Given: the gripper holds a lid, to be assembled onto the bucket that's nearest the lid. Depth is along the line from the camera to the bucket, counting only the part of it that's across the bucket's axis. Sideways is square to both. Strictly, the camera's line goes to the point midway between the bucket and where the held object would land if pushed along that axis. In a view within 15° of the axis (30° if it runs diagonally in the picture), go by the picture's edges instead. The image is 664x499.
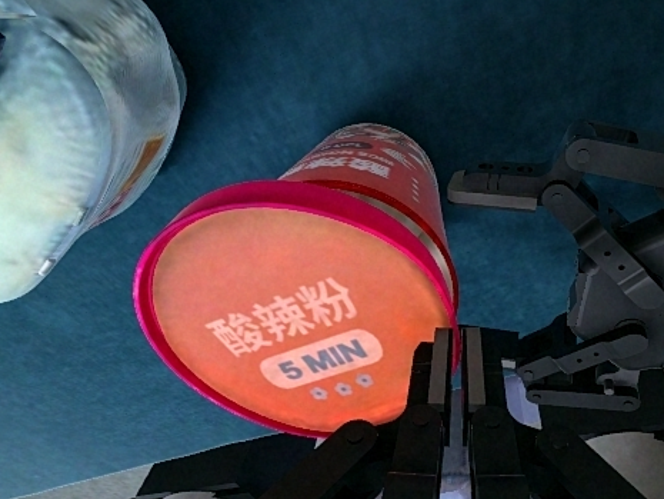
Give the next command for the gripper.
Move the lid 7.3 mm right and 4.1 mm away from the camera. Then guide it straight on.
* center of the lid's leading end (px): (311, 323)
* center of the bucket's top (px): (338, 299)
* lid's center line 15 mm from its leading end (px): (301, 348)
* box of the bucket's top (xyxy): [213, 183, 458, 381]
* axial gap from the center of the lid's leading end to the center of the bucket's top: 24.1 mm
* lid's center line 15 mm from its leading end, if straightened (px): (301, 349)
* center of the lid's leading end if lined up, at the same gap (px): (326, 335)
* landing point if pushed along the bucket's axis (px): (324, 287)
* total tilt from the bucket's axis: 1°
